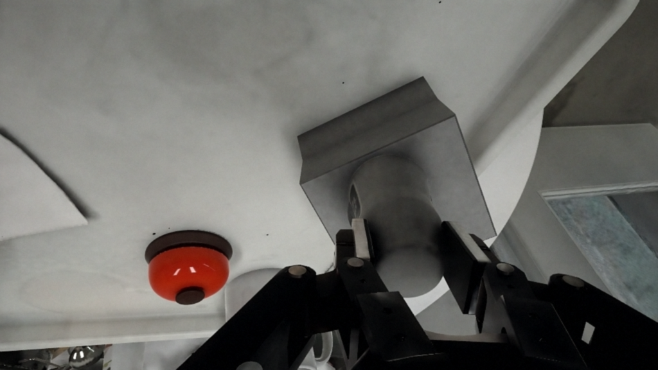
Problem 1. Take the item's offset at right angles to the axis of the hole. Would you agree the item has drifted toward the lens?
Yes
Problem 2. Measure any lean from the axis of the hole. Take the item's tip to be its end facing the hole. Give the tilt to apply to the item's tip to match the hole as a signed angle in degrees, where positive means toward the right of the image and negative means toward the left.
-2°
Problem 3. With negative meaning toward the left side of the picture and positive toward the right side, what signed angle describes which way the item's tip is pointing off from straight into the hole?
+2°
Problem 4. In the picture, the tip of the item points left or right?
right
